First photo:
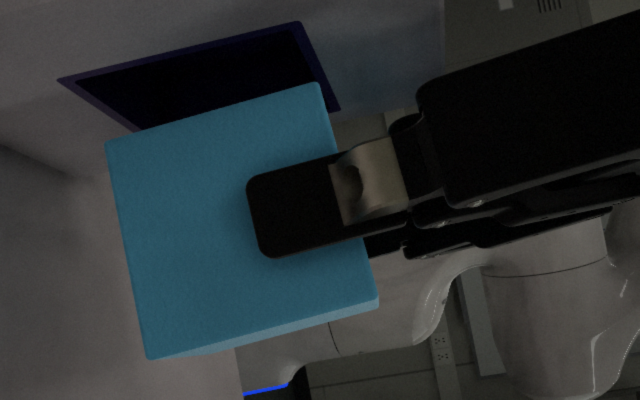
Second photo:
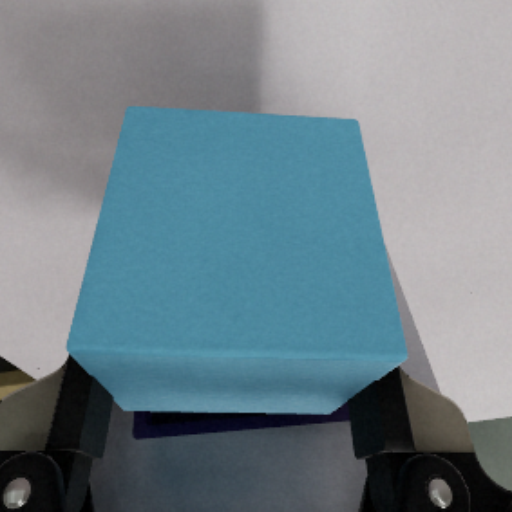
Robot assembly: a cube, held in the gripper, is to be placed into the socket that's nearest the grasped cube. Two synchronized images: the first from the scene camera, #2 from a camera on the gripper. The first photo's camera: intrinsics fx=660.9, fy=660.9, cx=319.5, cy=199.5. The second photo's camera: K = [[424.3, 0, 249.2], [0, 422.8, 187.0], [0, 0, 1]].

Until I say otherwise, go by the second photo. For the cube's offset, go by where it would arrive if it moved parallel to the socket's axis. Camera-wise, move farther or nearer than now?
Farther

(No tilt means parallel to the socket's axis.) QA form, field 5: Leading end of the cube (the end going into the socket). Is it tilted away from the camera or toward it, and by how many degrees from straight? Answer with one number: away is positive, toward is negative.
6°

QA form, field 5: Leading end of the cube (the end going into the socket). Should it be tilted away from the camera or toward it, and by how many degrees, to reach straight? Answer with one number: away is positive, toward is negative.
-6°

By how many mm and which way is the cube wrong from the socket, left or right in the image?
3.2 mm left

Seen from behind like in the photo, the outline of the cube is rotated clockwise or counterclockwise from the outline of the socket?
clockwise

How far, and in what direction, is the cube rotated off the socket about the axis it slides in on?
5 degrees clockwise
